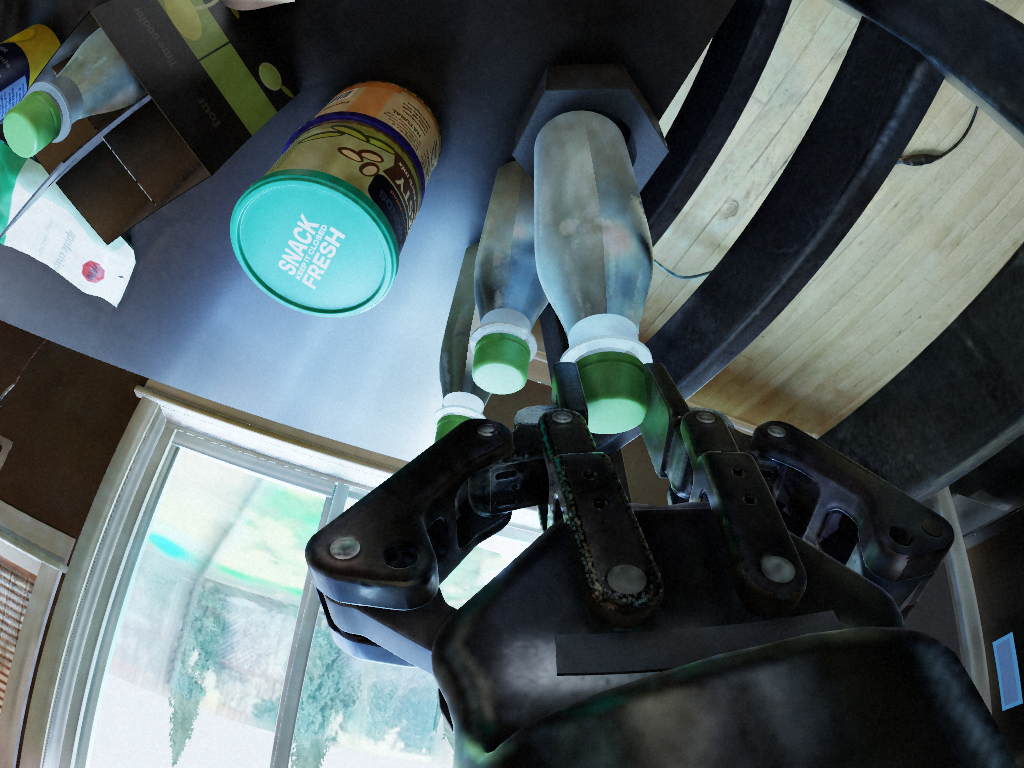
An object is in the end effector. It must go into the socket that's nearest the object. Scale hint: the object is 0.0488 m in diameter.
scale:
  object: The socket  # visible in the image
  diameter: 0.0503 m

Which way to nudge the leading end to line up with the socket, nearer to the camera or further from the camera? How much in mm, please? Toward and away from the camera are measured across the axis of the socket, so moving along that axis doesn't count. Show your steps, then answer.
Leading end at [580, 150], socket at [590, 151]
Gap along the axis ≈ 3.9 mm
Pushed straight in, it lands at [580, 147]
Its miss has a component of 4.4 px nearer to the camera
Scale that way ≈ 1.62 px/mm
Offset = 4.4 / 1.62 = 2.7 mm
Answer: further, 2.7 mm

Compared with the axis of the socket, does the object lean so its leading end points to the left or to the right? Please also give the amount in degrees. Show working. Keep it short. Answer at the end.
Leading end at [580, 150]
50 mm back along its center line: [587, 204]
If it were straight, that would be at [582, 197]
The difference has a component of 5.2 px to the right
At about 2.18 px/mm, that's 5.2 / 2.18 = 2.4 mm
Its rear end leans asin(2.4 / 50) = 3° that way, so its leading end points to the left
Answer: left, 3°

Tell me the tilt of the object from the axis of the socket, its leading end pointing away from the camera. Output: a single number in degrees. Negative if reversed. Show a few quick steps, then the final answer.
Leading end at [580, 150]
50 mm back along its center line: [587, 204]
If it were straight, that would be at [582, 197]
The difference has a component of 7.0 px further from the camera
At about 1.83 px/mm, that's 7.0 / 1.83 = 3.8 mm
Its rear end leans asin(3.8 / 50) = 4° that way, so its leading end points nearer to the camera
Answer: -4
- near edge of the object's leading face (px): [577, 110]
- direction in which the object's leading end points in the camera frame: [0.03, -0.83, 0.56]
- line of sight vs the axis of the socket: 26°
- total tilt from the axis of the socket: 5°
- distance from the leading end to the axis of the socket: 6.3 mm
